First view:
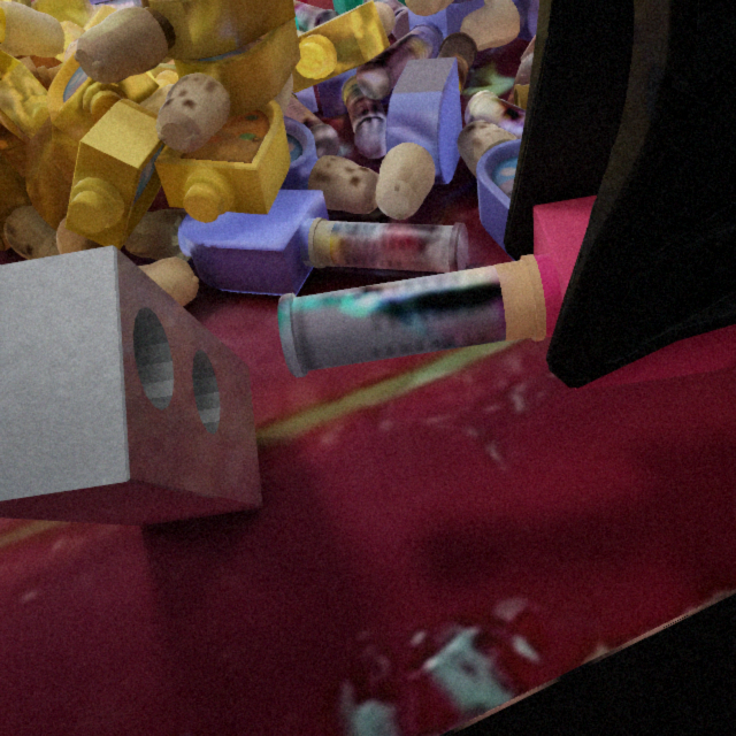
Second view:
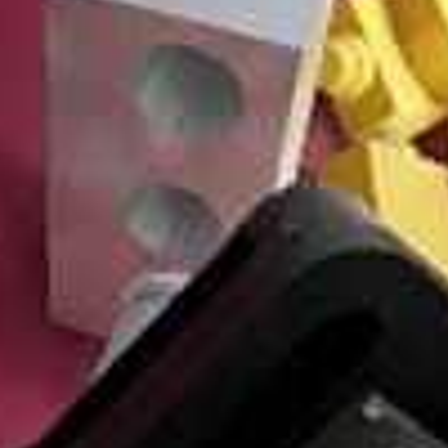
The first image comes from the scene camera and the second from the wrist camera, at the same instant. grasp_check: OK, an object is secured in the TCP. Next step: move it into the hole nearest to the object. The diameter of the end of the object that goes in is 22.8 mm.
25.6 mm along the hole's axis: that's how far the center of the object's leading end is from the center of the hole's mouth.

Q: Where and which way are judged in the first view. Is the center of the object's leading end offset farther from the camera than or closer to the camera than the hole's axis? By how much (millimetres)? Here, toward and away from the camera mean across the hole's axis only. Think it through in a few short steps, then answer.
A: The first view: leading end at [287, 336], hole at [206, 391]
The second view: leading end at [183, 307], hole at [171, 222]
Let g be the gap along the axis, d the offset away from the first view's camera, and s the offset downward in the first view
s ≈ -11.6 mm
In the first view it looks 23.6 mm out along the axis: 0.96 g + 0.28 d + 0.01 s = 23.6
In the second view it looks 8.9 mm across the axis (right is positive): 0.46 d - 0.89 s = 8.9
Solving: g = 25.6 mm, d = -3.1 mm
Answer: closer, 3.1 mm
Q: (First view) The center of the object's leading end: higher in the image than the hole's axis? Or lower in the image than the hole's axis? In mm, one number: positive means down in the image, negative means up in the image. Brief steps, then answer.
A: Leading end at [287, 336], hole at [206, 391]
Gap along the axis ≈ 25.6 mm
Pushed straight in, it lands at [196, 351]
Its miss has a component of 41.5 px up in the image
Scale that way ≈ 3.58 px/mm
Offset = 41.5 / 3.58 = 11.6 mm
Answer: -11.6
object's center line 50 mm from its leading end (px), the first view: [468, 307]
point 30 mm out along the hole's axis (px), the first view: [311, 374]
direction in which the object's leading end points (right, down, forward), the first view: [-0.99, 0.15, 0.08]
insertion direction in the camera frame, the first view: [-0.99, 0.16, 0.07]
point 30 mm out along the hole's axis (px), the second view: [125, 326]
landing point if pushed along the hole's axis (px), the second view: [219, 217]
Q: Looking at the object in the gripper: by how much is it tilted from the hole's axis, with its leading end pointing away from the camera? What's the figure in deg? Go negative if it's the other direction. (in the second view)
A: 0
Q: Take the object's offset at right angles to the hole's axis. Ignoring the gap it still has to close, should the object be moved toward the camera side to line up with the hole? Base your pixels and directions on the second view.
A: No
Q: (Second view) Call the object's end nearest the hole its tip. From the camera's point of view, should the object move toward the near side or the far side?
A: Toward the far side.
